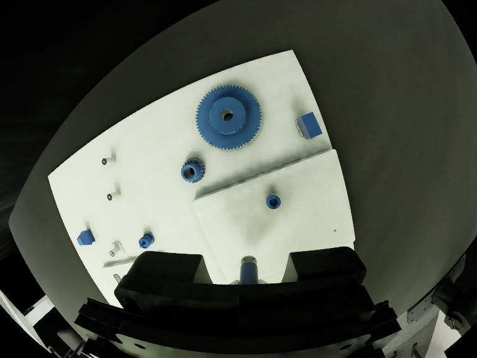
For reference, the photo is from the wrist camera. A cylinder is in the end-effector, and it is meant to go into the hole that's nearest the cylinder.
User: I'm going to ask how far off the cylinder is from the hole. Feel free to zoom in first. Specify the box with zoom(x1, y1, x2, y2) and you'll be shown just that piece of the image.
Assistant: zoom(200, 210, 300, 310)
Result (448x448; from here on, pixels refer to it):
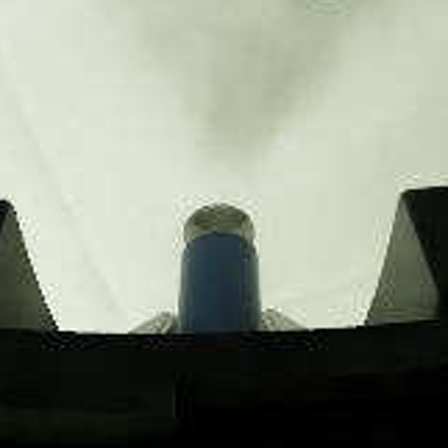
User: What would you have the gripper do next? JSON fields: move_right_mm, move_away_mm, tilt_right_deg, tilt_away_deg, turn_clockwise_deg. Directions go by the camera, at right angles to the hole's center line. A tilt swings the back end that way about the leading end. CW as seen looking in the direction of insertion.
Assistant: {"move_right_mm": -0.1, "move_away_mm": 9.4, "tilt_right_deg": 0, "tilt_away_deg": -7, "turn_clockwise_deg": 0}
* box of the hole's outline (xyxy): [183, 204, 255, 262]
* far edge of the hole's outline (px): (219, 263)
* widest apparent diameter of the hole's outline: 72 px
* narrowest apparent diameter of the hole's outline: 58 px
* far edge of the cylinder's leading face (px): (219, 287)
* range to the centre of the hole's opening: 21.1 cm
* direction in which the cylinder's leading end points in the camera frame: [0.05, -0.26, 0.96]
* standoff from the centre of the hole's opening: 24.3 mm
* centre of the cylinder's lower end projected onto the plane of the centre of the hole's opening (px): (219, 200)
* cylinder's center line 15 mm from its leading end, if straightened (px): (219, 302)
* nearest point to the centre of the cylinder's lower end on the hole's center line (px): (219, 295)
